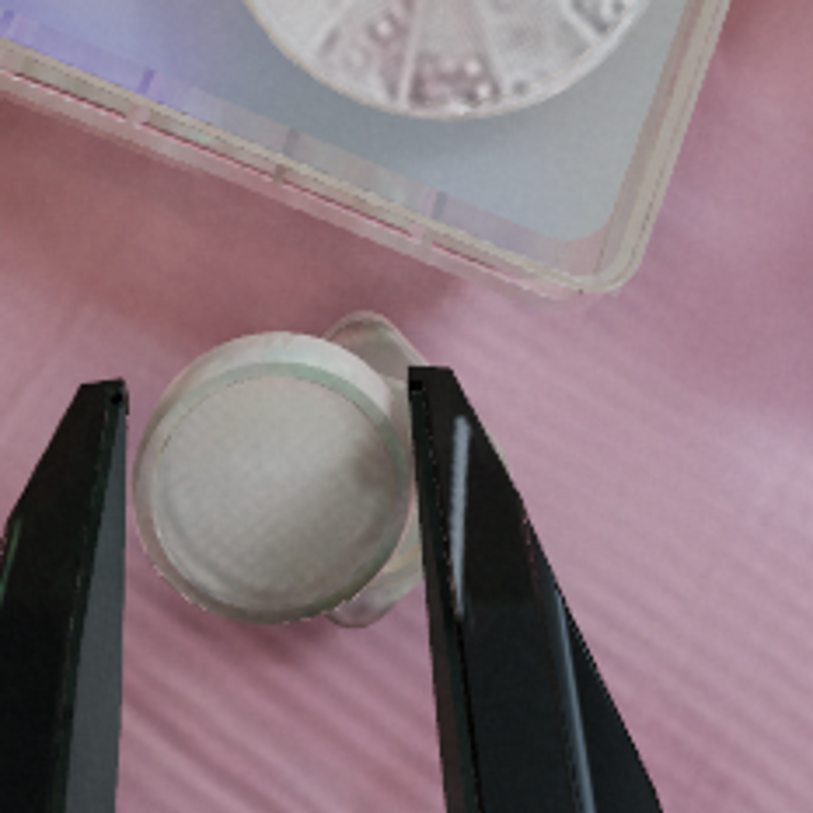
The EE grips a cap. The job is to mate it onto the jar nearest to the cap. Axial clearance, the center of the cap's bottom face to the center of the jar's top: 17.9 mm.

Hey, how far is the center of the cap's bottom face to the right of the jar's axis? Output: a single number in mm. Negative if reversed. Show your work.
Leading end at (274, 463), jar at (362, 483)
Gap along the axis ≈ 17.9 mm
Pushed straight on, it lands at (276, 421)
Its miss has a component of 80.7 px to the left
Scale that way ≈ 7.81 px/mm
Offset = 80.7 / 7.81 = 10.3 mm
Final answer: -10.3
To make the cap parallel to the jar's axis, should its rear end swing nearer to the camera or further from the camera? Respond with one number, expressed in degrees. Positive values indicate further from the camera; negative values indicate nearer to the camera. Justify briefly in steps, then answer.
Leading end at (274, 463)
10 mm back along its center line: (273, 510)
If it were straight, that would be at (273, 492)
The difference has a component of 18.3 px further from the camera
At about 10.21 px/mm, that's 18.3 / 10.21 = 1.8 mm
Its rear end leans asin(1.8 / 10) = 10° that way, so its leading end points nearer to the camera
Final answer: -10
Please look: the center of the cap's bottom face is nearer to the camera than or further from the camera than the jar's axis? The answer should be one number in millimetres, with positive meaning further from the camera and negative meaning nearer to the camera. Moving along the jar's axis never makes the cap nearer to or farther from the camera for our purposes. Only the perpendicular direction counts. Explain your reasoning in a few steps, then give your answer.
Leading end at (274, 463), jar at (362, 483)
Gap along the axis ≈ 17.9 mm
Pushed straight on, it lands at (276, 421)
Its miss has a component of 67.9 px nearer to the camera
Scale that way ≈ 8.34 px/mm
Offset = 67.9 / 8.34 = 8.1 mm
Final answer: -8.1
